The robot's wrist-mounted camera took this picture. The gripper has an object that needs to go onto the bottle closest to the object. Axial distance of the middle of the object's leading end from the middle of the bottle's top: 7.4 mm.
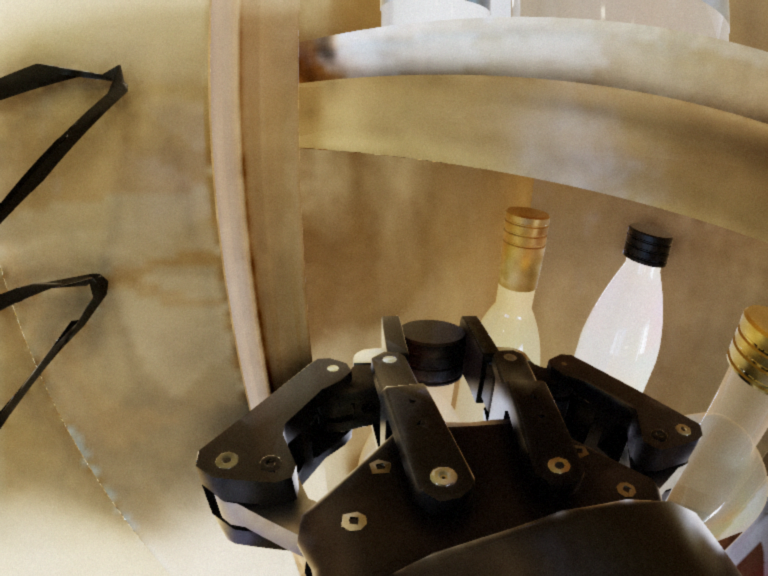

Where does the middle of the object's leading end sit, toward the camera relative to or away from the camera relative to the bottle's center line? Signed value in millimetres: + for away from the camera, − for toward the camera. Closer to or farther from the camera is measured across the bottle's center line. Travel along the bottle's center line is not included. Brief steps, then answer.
Lower end at (429, 370), bottle at (427, 378)
Gap along the axis ≈ 7.4 mm
Pushed straight on, it lands at (427, 383)
Its miss has a component of 5.7 px toward the camera
Scale that way ≈ 1.36 px/mm
Offset = 5.7 / 1.36 = 4.2 mm
Answer: -4.2

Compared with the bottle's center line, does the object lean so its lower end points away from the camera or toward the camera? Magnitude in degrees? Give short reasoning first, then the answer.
If it were straight, the object would be seen about 53° from end-on
It's seen about 63° from end-on
Its top leans 63 - 53 = 10° away from the camera, so its lower end points toward the camera
Answer: Toward, 10 deg

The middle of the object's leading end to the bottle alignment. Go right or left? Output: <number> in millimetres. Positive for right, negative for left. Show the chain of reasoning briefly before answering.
Lower end at (429, 370), bottle at (427, 378)
Gap along the axis ≈ 7.4 mm
Pushed straight on, it lands at (427, 383)
Its miss has a component of 0.9 px right
Scale that way ≈ 2.2 px/mm
Offset = 0.9 / 2.2 = 0.4 mm
Answer: -0.4
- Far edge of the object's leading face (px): (430, 356)
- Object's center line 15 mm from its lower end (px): (431, 339)
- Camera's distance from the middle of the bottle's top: 18.3 cm
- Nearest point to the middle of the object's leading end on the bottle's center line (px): (428, 365)
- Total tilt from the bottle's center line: 10 deg
